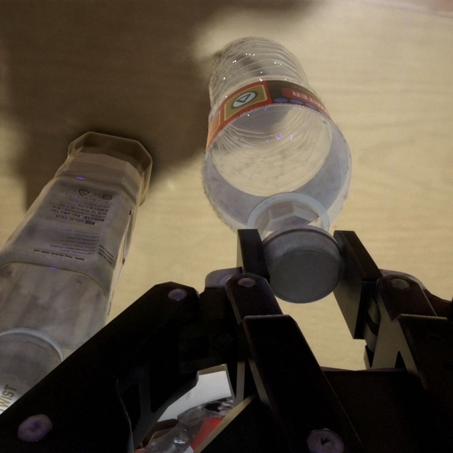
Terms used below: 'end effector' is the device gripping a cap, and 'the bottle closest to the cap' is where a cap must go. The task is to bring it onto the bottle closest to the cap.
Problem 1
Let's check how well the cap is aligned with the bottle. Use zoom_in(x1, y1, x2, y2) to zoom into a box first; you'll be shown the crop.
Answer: zoom_in(250, 200, 370, 320)
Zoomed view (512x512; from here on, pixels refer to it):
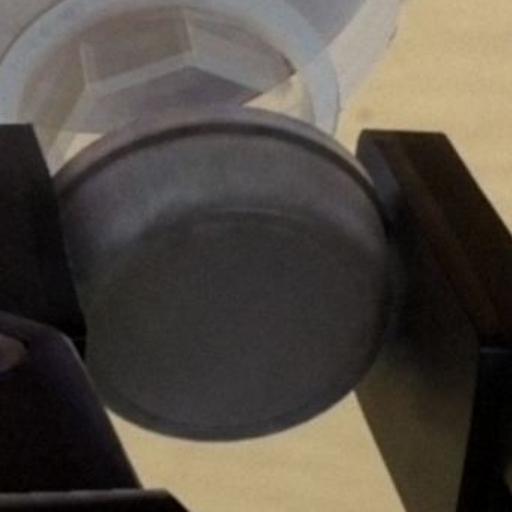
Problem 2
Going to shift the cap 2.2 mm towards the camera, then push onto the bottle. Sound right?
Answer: Yes. It's already straight, so go ahead.
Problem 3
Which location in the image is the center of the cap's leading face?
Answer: (201, 245)
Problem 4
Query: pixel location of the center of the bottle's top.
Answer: (180, 173)
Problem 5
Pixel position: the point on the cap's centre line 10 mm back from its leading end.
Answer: (220, 318)
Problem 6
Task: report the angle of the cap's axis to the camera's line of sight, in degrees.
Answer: 36°
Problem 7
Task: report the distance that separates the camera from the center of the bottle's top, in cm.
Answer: 16.9 cm
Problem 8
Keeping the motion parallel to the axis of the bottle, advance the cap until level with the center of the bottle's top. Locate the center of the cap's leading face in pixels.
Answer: (189, 192)
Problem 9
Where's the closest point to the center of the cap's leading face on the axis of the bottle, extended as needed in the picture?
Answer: (192, 225)
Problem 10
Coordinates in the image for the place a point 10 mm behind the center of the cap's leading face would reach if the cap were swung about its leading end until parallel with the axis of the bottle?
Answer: (219, 321)
